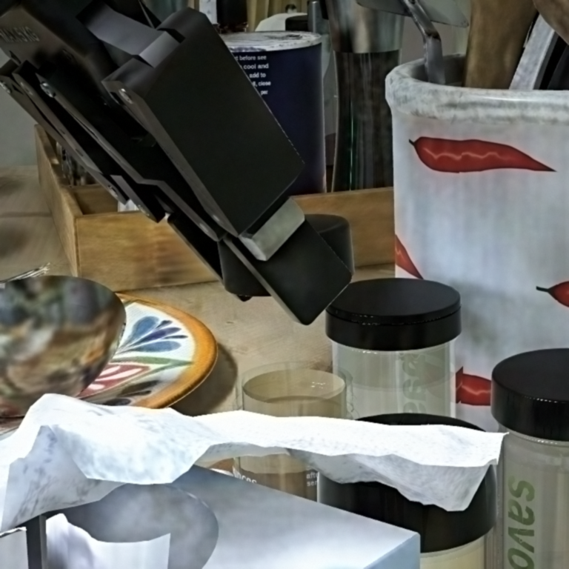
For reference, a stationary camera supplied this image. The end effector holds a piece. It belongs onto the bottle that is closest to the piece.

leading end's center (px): [289, 279]
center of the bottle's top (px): [293, 380]
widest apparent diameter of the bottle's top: 117 px
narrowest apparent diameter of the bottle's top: 40 px
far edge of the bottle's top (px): [293, 360]
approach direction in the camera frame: [0.04, 0.96, 0.28]
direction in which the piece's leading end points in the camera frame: [0.12, 0.97, 0.23]
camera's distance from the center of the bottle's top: 46.6 cm
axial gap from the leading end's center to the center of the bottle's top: 33 mm
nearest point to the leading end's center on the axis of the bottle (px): [289, 279]
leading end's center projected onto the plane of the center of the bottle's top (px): [293, 380]
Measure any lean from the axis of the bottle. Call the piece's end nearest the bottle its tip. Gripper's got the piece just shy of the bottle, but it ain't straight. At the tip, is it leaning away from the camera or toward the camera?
Toward
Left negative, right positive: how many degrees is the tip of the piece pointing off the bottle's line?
5°
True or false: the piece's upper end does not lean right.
true
